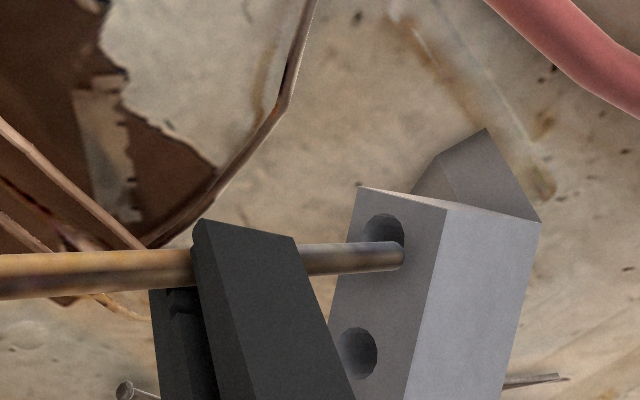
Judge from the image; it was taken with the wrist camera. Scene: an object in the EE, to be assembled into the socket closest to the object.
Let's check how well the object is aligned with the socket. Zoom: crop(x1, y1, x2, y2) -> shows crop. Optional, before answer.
crop(270, 150, 480, 360)
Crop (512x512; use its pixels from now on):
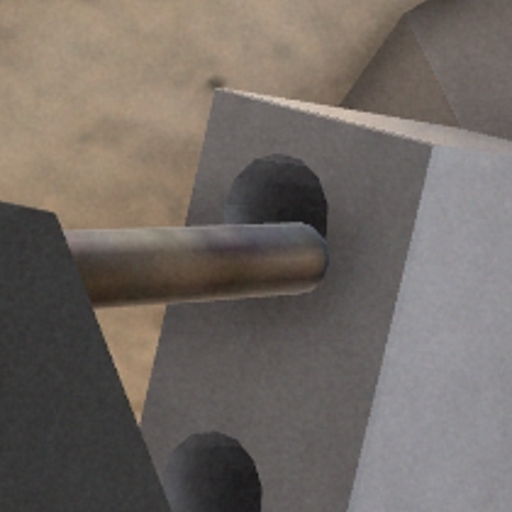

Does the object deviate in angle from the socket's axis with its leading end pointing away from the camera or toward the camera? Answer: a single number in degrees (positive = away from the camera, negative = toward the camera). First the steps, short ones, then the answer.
Leading end at (308, 257)
20 mm back along its center line: (135, 267)
If it were straight, that would be at (148, 248)
The difference has a component of 11.9 px away from the camera
At about 10.64 px/mm, that's 11.9 / 10.64 = 1.1 mm
Its rear end leans asin(1.1 / 20) = 3° that way, so its leading end points toward the camera
Final answer: -3

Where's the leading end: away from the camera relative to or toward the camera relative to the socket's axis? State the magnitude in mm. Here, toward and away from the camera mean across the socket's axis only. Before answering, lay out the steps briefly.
Leading end at (308, 257), socket at (274, 218)
Gap along the axis ≈ 1.3 mm
Pushed straight in, it lands at (318, 258)
Its miss has a component of 46.8 px toward the camera
Scale that way ≈ 10.07 px/mm
Offset = 46.8 / 10.07 = 4.6 mm
Final answer: 4.6 mm toward

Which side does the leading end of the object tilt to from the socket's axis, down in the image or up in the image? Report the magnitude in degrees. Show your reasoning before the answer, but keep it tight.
Leading end at (308, 257)
20 mm back along its center line: (135, 267)
If it were straight, that would be at (148, 248)
The difference has a component of 20.2 px down in the image
At about 13.95 px/mm, that's 20.2 / 13.95 = 1.4 mm
Its rear end leans asin(1.4 / 20) = 4° that way, so its leading end points up in the image
Final answer: 4° up
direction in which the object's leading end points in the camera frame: [0.70, 0.02, 0.72]
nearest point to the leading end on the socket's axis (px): (264, 218)
